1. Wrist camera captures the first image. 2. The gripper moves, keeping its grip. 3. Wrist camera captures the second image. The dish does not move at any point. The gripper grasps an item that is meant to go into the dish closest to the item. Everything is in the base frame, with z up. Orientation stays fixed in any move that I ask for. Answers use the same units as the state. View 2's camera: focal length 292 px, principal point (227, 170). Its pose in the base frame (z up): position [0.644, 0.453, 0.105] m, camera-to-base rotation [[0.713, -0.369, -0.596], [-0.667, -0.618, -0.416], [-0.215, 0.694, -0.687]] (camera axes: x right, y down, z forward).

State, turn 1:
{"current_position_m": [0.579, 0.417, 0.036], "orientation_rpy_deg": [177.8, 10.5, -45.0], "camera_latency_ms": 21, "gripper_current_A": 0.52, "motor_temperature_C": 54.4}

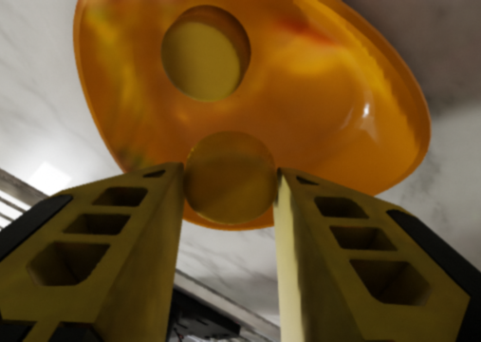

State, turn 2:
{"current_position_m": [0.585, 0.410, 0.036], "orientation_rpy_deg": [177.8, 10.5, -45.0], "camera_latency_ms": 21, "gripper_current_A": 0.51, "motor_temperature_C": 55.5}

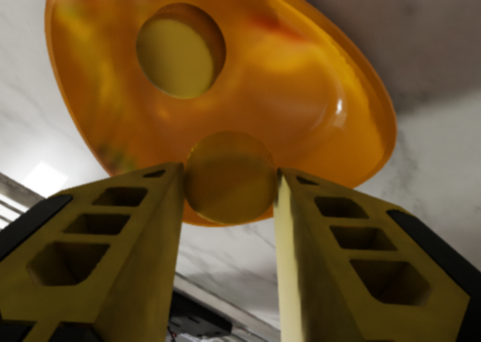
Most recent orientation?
[177.8, 10.5, -45.0]

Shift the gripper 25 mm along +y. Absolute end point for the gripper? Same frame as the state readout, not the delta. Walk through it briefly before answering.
Now at [0.585, 0.410, 0.036]
Move by [0.000, 0.025, 0.000]
x: 0.585 + 0.000 = 0.585
y: 0.410 + 0.025 = 0.435
z: 0.036 + 0.000 = 0.036
Final answer: [0.585, 0.435, 0.036]
